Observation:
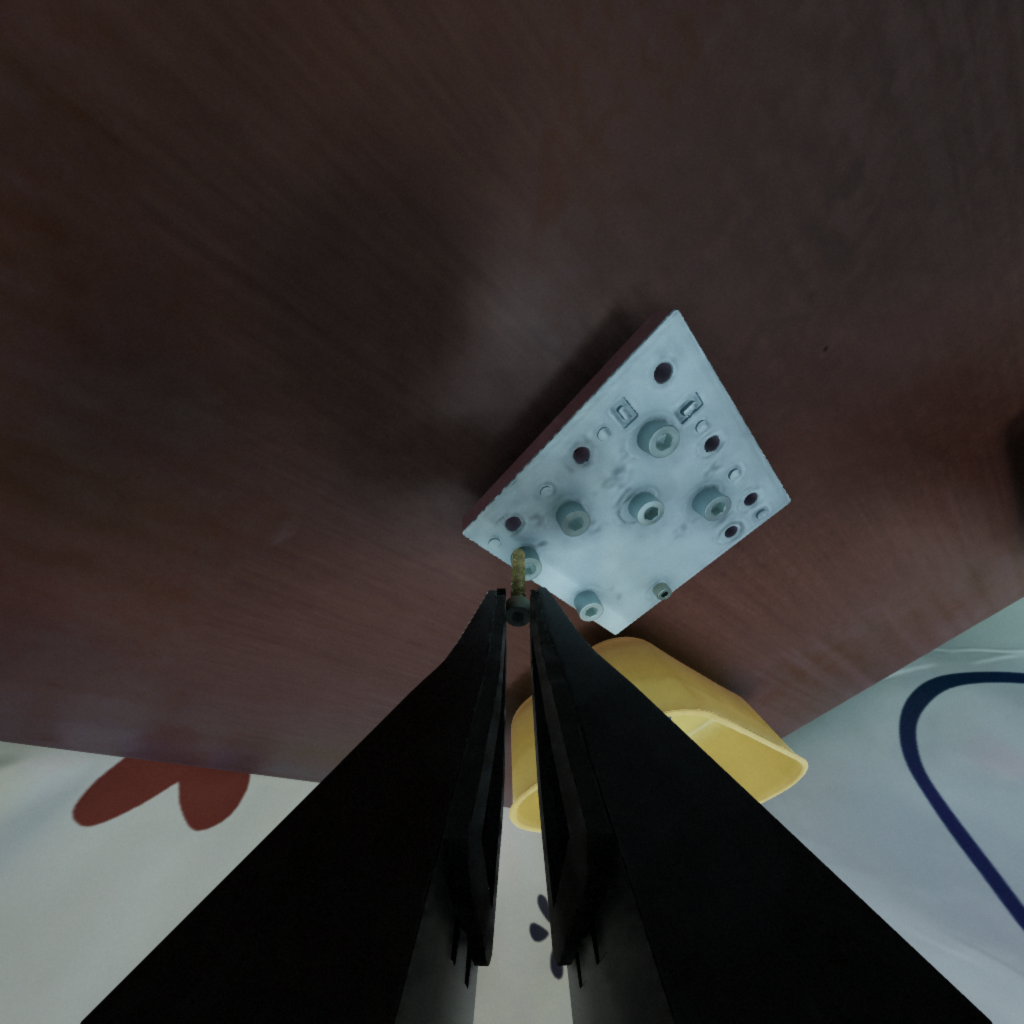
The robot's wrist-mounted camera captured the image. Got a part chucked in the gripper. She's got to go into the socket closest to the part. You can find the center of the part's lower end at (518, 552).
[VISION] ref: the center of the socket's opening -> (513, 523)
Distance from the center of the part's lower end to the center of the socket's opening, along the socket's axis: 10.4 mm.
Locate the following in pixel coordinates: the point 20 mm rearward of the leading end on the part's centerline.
(518, 584)
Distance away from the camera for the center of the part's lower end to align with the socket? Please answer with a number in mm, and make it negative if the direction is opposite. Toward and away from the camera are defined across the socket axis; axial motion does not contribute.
-7
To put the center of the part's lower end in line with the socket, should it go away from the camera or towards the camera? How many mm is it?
7 mm towards
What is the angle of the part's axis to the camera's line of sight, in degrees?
33
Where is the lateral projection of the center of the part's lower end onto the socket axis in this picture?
(517, 537)
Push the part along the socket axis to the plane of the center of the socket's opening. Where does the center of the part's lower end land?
(514, 537)
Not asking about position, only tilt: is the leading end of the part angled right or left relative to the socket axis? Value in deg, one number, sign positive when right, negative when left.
9
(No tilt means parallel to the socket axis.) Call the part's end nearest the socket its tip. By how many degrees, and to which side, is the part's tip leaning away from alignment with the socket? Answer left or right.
9 degrees, right
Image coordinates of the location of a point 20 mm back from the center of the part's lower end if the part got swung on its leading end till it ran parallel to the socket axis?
(528, 586)
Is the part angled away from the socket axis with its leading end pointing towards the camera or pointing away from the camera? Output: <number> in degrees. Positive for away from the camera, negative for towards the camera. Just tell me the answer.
5
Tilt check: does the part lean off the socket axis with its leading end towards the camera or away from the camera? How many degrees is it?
5° away
